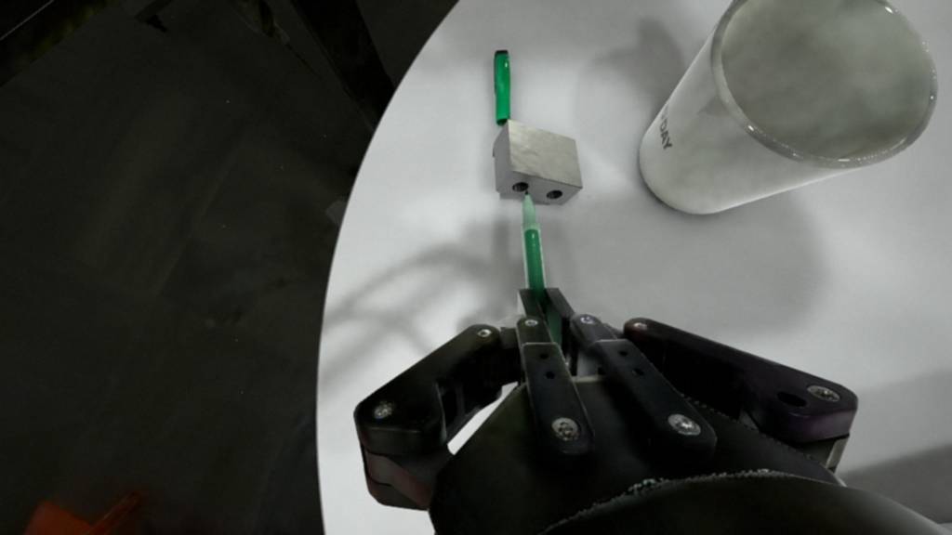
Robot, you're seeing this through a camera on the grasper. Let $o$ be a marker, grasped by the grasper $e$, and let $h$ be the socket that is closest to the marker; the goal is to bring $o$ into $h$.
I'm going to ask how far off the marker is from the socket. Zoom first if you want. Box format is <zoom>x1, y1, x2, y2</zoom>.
<zoom>480, 150, 580, 250</zoom>
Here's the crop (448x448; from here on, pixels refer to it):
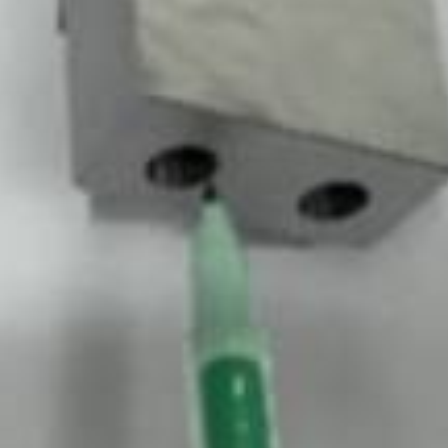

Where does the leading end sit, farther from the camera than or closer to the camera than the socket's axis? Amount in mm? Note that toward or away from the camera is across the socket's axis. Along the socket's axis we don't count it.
farther, 3 mm

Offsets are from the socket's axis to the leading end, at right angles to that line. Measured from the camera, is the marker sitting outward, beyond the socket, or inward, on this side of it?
Outward

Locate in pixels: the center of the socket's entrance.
(181, 167)

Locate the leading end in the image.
(208, 177)

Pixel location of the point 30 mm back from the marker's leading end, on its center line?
(228, 373)

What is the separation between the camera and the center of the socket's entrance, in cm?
20.3 cm

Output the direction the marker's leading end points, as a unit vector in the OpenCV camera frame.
[-0.03, -0.93, 0.36]

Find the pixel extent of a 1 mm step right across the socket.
7.5

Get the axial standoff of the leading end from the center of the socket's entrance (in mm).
0 mm

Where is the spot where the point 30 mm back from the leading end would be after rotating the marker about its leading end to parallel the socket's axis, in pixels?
(226, 374)

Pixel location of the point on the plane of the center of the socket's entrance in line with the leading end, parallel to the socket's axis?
(208, 176)

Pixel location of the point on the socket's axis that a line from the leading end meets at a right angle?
(181, 168)

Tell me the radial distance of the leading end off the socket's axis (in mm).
4 mm

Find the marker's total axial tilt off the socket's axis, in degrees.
1 deg
